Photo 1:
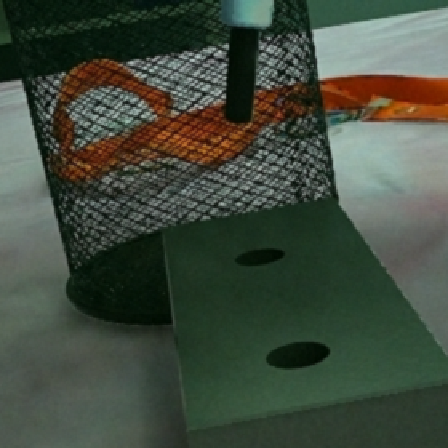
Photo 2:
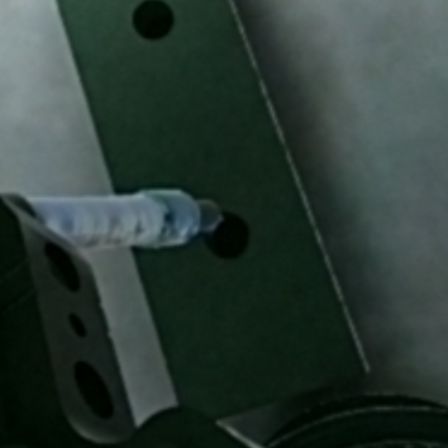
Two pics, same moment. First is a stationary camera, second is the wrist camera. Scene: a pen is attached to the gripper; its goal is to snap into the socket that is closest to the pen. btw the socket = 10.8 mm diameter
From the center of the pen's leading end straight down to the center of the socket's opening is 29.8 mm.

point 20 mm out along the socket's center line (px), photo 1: [245, 166]

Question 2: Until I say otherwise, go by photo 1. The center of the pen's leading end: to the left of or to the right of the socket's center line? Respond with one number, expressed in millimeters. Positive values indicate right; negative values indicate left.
-0.2

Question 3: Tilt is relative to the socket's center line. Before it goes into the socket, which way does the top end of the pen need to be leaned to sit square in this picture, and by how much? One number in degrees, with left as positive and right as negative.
13°
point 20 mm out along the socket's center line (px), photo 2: [216, 229]
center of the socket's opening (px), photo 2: [226, 234]
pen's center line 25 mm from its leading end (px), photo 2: [167, 217]
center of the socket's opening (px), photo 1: [259, 257]
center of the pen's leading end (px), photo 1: [237, 122]

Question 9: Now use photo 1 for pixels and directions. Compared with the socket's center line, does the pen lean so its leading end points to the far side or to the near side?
near side

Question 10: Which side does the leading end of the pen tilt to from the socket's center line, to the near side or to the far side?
near side

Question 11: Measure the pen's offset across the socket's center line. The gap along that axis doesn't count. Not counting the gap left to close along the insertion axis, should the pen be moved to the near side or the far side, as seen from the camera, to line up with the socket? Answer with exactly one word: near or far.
far

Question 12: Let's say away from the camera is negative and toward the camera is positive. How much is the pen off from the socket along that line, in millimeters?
+2.5 mm
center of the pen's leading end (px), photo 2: [209, 214]
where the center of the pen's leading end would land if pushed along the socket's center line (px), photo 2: [224, 224]
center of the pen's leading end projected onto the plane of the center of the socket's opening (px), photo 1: [259, 260]
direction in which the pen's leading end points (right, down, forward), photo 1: [-0.08, 0.95, 0.31]
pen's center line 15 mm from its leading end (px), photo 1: [243, 47]
